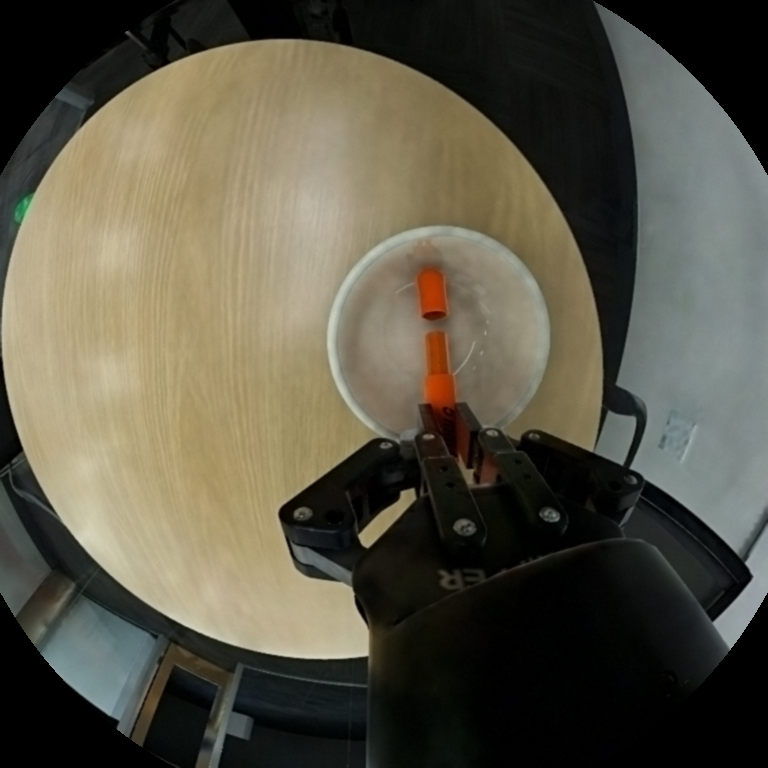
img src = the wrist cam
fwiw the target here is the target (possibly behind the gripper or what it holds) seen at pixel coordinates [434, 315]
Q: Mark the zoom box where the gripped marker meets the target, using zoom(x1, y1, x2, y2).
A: zoom(360, 270, 500, 410)
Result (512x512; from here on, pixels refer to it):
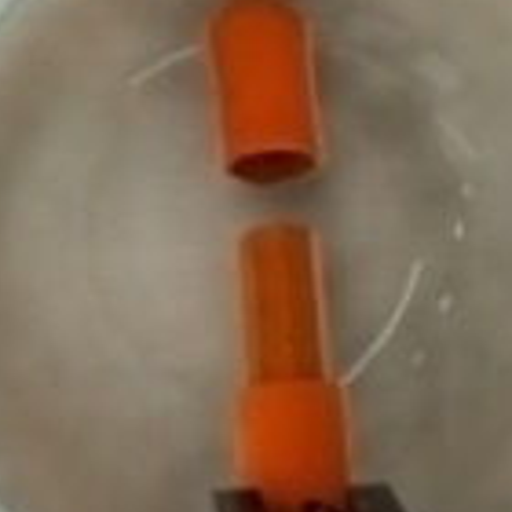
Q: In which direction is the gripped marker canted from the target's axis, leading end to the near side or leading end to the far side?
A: far side
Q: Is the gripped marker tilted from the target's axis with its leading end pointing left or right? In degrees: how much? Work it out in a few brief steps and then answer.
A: Leading end at (278, 239)
30 mm back along its center line: (291, 412)
If it were straight, that would be at (293, 415)
The difference has a component of 1.5 px left
At about 6.18 px/mm, that's 1.5 / 6.18 = 0.2 mm
Its back end leans asin(0.2 / 30) = 0° that way
So: 0°
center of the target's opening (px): (272, 166)
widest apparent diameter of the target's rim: 86 px
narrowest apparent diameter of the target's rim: 32 px
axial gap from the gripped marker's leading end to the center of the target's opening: 13.0 mm
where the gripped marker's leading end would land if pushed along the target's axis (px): (271, 167)
